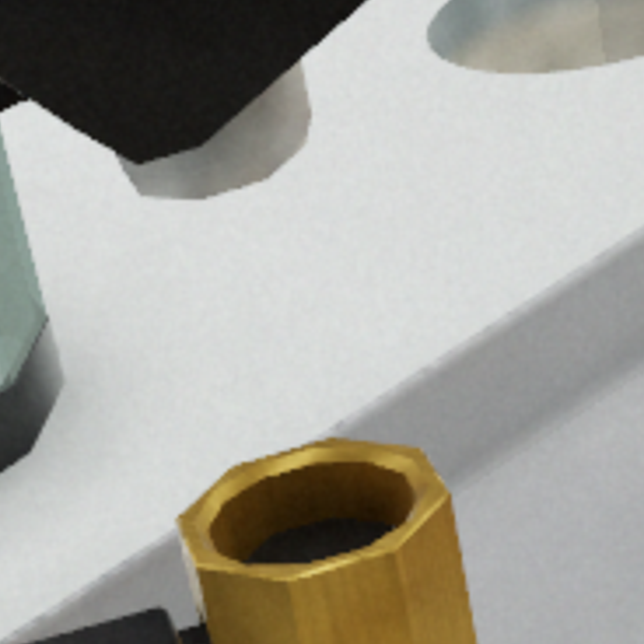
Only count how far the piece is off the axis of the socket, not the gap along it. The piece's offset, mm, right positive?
-1.9 mm

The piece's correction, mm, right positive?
1.9 mm

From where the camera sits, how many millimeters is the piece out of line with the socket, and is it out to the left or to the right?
1.9 mm, to the left

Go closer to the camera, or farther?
Closer.

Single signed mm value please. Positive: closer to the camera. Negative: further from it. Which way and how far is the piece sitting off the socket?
-1.2

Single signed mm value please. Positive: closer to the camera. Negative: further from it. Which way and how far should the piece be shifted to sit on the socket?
1.2
